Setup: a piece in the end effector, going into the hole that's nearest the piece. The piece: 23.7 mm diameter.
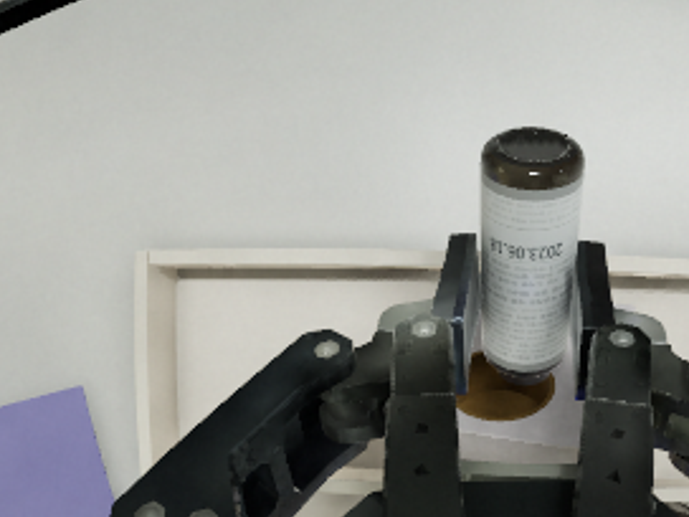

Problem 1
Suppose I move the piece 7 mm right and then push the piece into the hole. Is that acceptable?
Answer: No. That move goes the wrong way. Swing the piece's tail end 6° to the far side, pivoting on its leading end. Shift the piece 7 mm left. Then push it straight in.
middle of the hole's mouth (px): [499, 382]
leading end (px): [524, 364]
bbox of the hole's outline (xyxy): [449, 351, 550, 417]
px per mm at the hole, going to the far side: 2.3
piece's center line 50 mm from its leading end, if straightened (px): [530, 205]
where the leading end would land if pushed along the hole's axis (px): [523, 383]
